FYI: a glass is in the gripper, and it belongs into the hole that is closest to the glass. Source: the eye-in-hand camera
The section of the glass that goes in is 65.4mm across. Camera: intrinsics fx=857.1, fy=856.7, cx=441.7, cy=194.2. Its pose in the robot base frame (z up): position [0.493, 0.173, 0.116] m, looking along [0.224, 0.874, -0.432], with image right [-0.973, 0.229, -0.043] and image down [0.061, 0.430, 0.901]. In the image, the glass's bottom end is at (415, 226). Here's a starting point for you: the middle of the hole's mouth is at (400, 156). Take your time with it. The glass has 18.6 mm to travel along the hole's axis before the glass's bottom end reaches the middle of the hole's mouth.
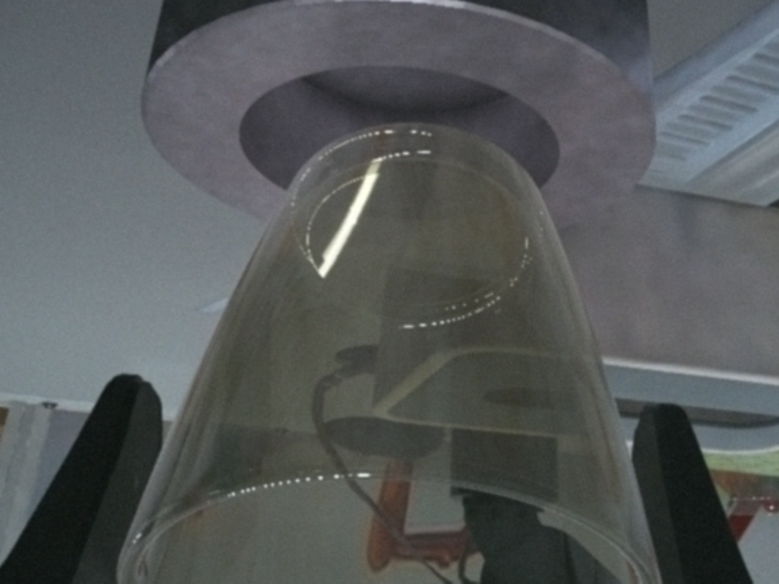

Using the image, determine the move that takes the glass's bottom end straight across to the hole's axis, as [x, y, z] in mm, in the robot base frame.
[5.4, 3.0, 0.0]

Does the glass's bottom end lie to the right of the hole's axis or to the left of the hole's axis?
right

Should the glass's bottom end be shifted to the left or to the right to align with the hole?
left

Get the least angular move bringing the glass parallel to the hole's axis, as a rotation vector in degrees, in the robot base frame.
[-23, 6, 0]

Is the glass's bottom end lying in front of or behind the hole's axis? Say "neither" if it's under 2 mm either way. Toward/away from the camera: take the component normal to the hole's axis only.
in front

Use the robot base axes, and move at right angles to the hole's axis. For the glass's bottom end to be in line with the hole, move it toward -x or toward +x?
+x

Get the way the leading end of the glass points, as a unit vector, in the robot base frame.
[0.11, 0.39, -0.91]

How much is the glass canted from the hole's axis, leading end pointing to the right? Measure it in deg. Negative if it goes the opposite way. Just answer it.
0.6

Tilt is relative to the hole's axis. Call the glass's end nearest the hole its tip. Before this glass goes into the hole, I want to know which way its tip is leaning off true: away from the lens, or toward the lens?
Away from the lens

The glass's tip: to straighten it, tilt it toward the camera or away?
Toward, by 23.9°.

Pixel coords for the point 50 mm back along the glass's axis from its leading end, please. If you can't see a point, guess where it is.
(401, 433)

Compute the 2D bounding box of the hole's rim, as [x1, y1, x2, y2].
[239, 66, 558, 220]

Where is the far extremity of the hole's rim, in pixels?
(397, 219)

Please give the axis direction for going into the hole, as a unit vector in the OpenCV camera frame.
[0.04, -0.90, 0.43]

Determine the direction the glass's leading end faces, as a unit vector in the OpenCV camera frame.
[0.02, -0.65, 0.76]

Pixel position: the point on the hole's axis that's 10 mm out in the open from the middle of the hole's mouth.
(397, 196)

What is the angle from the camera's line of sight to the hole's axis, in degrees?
62.0 degrees

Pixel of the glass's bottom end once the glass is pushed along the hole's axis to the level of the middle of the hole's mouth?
(420, 147)
